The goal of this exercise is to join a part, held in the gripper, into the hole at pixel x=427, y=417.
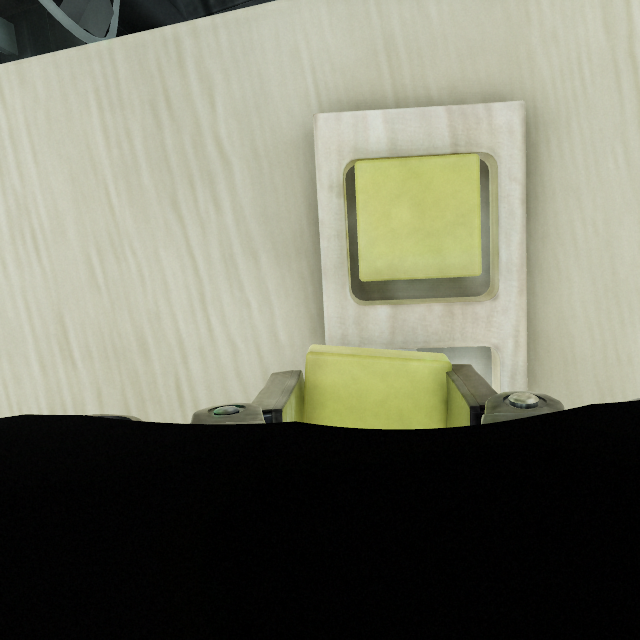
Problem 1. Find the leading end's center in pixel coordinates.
(372, 414)
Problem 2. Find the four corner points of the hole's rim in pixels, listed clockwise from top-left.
(352, 350), (500, 345), (502, 484), (357, 486)
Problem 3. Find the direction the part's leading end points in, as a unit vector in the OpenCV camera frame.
[0.06, -0.14, 0.99]
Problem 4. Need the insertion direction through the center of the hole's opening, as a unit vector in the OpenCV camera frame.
[0.08, -0.13, 0.99]
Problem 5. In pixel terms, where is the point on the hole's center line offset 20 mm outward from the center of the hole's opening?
(435, 441)
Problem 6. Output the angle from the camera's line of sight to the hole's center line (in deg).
17
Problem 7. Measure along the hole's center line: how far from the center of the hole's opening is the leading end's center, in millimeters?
25 mm
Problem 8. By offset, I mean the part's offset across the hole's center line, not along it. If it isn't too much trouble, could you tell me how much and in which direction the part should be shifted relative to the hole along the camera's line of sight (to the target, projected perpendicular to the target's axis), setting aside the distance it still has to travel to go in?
11 mm away from the camera
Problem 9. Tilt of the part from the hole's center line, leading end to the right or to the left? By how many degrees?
1° left
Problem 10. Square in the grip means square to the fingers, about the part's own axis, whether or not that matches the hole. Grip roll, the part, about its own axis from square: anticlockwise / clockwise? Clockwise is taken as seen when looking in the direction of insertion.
Clockwise
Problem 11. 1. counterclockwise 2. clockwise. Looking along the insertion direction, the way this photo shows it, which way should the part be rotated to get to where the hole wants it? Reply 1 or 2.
1
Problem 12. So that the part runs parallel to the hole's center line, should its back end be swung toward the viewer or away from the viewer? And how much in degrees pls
0°
